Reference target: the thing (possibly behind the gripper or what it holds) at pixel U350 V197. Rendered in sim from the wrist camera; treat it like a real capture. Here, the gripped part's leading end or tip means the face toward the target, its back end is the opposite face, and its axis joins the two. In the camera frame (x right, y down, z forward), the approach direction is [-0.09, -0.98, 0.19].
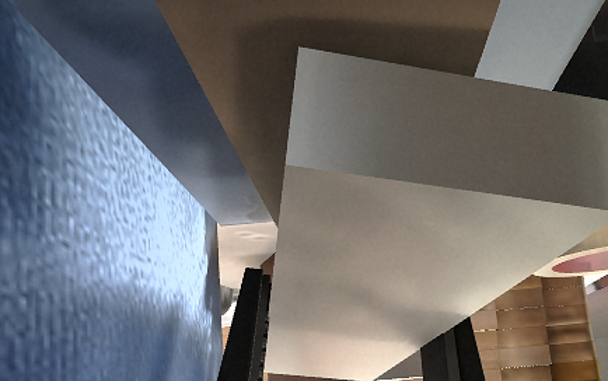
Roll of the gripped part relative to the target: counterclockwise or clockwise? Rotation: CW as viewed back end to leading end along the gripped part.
clockwise
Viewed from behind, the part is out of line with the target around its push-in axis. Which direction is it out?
Clockwise
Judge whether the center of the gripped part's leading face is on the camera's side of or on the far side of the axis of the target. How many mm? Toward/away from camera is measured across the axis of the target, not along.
12.0 mm to the far side
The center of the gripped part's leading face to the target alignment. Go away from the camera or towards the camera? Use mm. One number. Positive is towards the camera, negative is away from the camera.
12.0
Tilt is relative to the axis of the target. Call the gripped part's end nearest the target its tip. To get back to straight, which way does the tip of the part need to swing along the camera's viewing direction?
Toward the camera
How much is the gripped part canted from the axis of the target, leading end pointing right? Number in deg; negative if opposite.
9
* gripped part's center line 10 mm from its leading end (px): [353, 306]
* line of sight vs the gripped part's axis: 71 degrees
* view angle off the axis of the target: 71 degrees
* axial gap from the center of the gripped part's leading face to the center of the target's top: 17.6 mm
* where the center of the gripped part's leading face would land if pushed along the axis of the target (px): [350, 211]
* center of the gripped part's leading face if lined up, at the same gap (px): [356, 262]
